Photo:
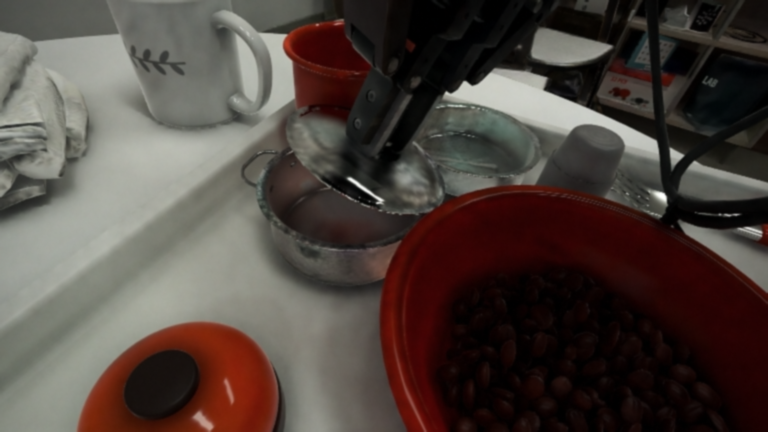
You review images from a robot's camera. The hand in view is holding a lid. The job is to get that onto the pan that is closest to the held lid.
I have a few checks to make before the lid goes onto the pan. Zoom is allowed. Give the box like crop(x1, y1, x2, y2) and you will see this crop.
crop(180, 0, 610, 430)
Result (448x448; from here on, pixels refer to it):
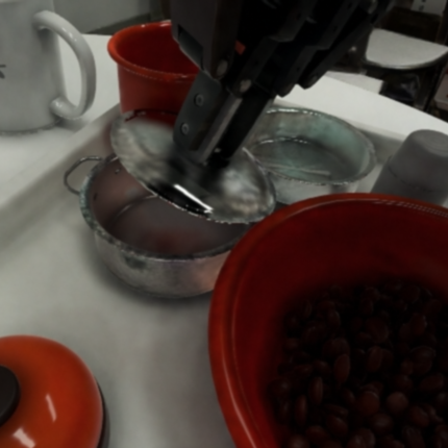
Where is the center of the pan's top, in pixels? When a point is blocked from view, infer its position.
(175, 190)
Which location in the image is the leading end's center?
(198, 161)
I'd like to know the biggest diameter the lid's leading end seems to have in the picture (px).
181 px
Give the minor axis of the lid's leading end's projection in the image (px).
88 px
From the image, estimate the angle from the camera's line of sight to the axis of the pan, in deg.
51 degrees
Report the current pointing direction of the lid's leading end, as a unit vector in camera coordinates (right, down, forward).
[-0.42, 0.70, 0.58]
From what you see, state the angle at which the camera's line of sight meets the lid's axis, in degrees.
62 degrees
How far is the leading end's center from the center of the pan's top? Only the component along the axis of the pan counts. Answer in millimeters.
18.4 mm
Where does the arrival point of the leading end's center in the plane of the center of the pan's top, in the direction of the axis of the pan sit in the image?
(196, 189)
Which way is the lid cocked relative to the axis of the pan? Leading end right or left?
Left
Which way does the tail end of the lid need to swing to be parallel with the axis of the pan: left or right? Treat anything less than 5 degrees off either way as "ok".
Left
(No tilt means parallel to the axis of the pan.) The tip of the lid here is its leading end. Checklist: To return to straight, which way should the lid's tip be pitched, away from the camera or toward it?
The tip should be pitched 4° away from the camera.
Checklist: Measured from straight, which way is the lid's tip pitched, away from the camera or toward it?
The tip is pitched 4° toward the camera.
